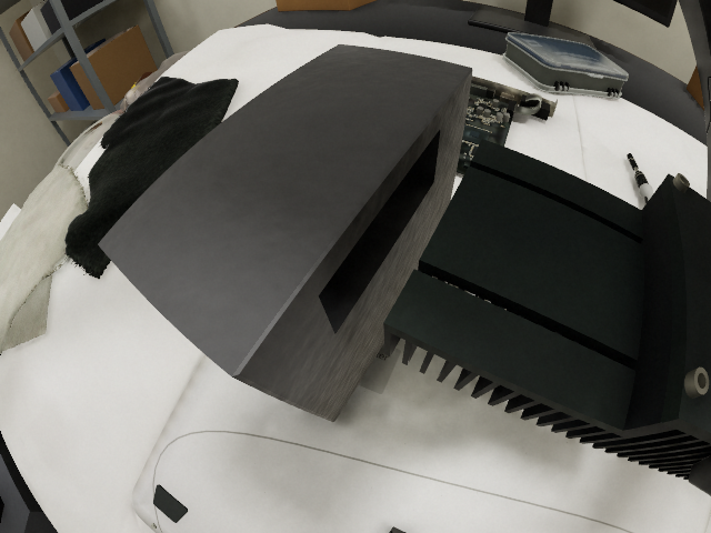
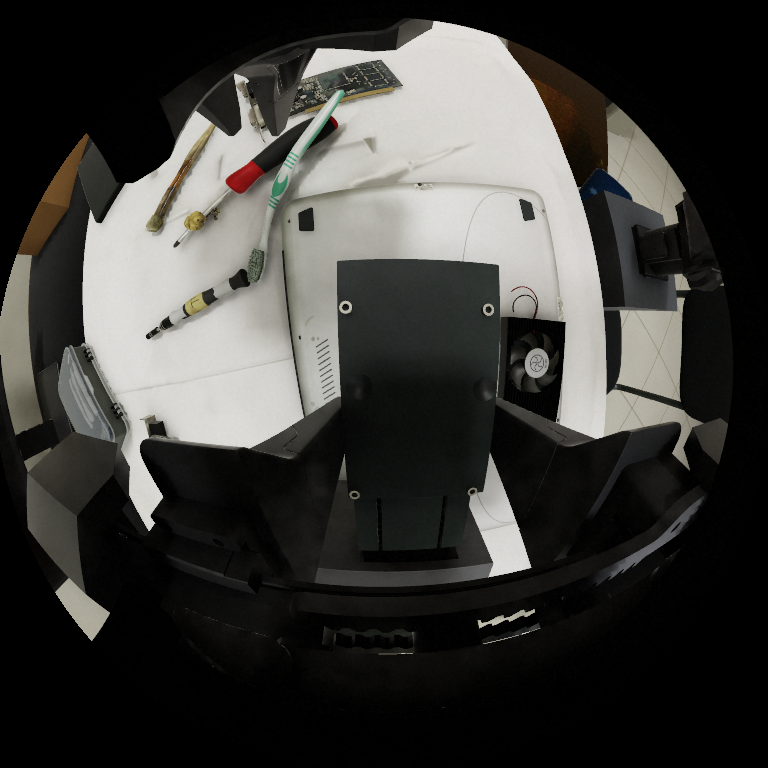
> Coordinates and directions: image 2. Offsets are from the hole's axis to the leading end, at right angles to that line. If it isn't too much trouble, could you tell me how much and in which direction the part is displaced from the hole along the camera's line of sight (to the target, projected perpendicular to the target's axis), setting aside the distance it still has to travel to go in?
1.7 mm toward the camera
